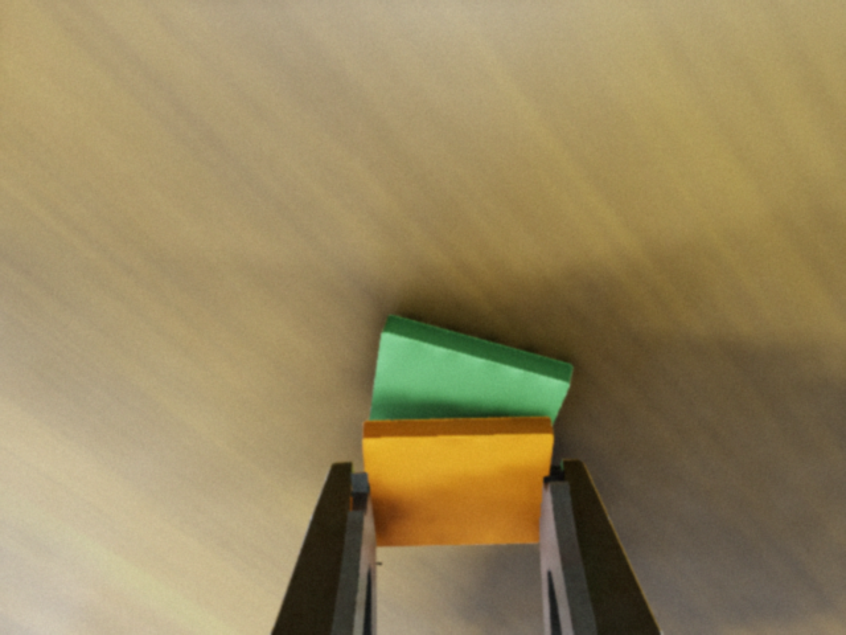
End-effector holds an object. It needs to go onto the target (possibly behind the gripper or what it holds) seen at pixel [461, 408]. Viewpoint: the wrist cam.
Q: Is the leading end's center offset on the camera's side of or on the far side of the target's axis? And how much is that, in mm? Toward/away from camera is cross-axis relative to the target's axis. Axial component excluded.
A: Far side, 8 mm
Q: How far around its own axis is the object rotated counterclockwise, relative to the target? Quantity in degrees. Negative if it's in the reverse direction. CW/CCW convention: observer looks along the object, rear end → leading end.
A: +8
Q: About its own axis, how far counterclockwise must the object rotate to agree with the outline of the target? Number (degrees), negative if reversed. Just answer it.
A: -8
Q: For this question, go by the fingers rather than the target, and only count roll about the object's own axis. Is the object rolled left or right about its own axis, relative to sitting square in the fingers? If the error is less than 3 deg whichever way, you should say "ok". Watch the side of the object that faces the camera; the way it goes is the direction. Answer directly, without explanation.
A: ok
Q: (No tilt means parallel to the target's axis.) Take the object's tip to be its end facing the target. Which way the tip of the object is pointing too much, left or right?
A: It points too much to the left.
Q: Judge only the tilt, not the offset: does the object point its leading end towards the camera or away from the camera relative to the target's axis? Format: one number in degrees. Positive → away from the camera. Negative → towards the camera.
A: +10
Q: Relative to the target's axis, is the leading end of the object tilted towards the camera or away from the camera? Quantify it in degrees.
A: Away, 10 deg
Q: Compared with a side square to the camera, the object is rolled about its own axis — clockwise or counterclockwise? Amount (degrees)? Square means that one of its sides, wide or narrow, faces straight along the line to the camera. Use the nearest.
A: Clockwise, 3 deg
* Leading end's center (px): (455,475)
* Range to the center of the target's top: 13.8 cm
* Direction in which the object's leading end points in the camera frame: [-0.02, -0.70, 0.72]
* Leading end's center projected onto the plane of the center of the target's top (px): (464,441)
